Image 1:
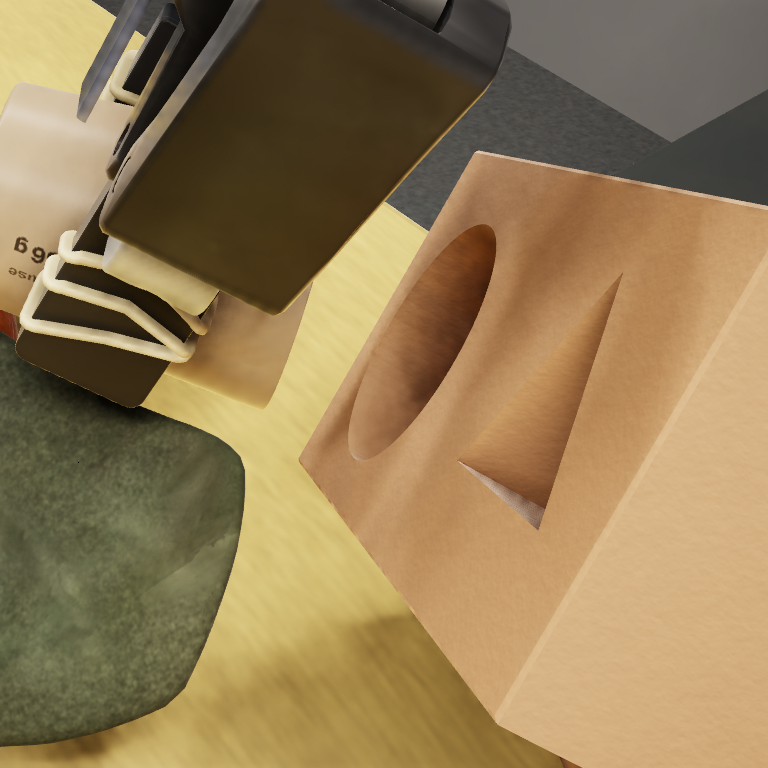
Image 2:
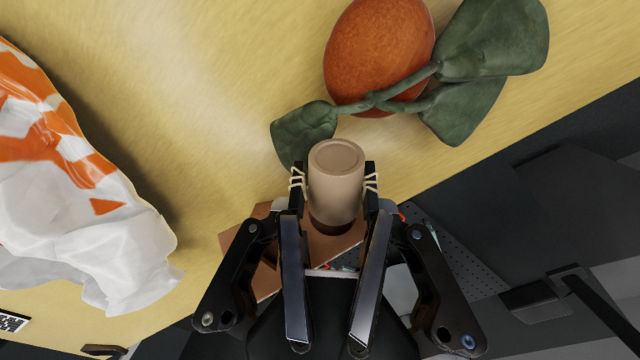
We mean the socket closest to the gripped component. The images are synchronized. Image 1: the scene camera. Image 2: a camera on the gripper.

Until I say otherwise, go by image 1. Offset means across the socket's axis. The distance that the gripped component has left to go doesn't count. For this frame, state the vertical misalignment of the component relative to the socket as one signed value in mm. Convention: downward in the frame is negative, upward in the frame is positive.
-1.4 mm

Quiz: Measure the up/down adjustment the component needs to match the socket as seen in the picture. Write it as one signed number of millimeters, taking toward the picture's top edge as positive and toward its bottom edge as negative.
+1.4 mm

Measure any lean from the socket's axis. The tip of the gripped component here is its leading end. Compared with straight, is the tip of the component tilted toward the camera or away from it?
The tip is tilted 7° toward the camera.

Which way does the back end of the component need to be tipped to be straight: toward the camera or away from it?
The back end needs to be tipped toward the camera.

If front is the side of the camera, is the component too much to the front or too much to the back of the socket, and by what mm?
Too much to the back, 1.4 mm.

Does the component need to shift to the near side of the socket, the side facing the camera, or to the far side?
near

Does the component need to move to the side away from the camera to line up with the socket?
No

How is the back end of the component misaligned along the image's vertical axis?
Tilted down
